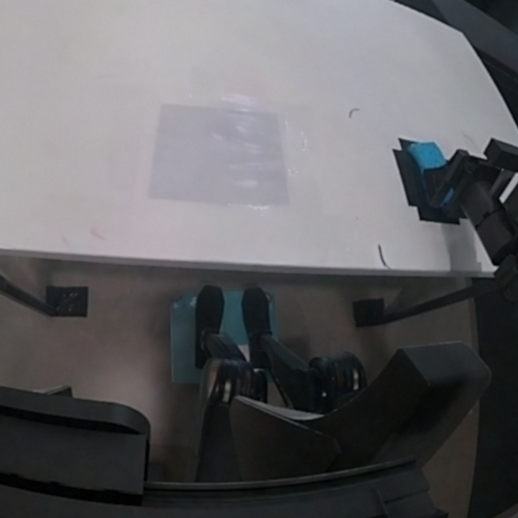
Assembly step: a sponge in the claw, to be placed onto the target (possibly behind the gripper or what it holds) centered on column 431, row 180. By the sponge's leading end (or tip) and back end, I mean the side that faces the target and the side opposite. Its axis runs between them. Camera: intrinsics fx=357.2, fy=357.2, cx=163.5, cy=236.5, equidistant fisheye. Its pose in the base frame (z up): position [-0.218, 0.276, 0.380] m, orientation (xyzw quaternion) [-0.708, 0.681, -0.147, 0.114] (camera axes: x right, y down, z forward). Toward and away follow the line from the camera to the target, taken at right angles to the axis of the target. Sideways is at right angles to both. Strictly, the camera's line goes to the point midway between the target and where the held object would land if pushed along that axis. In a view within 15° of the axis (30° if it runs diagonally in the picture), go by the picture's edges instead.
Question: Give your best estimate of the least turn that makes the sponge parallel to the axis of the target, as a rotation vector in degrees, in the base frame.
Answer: [0, 0, 0]
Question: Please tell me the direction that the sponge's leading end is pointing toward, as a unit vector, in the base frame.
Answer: [0.00, 0.01, -1.00]
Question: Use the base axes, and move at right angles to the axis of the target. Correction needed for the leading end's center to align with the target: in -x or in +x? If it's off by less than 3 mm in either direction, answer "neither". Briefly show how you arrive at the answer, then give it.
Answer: Move down in the image ≈ 6.1 mm, along [-0.86, -0.52, 0.00]
Move away from the camera ≈ -5.9 mm, along [0.52, -0.86, 0.00]
x: 6.1 × -0.86 + -5.9 × 0.52 = -8.3 mm
Answer: -x
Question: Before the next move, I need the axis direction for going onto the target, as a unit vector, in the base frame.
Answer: [0.00, 0.00, -1.00]
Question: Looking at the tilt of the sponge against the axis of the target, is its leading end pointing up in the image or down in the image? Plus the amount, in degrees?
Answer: 0 deg
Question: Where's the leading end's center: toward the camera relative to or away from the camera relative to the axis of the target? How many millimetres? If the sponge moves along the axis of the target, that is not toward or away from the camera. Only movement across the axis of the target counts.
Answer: Hard to tell from this view: probably between 3.0 mm away and 17.0 mm away. A closer look or another angle would help.
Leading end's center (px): (431, 175)
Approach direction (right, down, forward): [-0.05, 0.36, 0.93]
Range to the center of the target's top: 65.3 cm
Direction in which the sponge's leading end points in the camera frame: [-0.06, 0.36, 0.93]
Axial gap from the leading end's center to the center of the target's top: 2.1 mm
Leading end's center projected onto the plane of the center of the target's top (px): (431, 176)
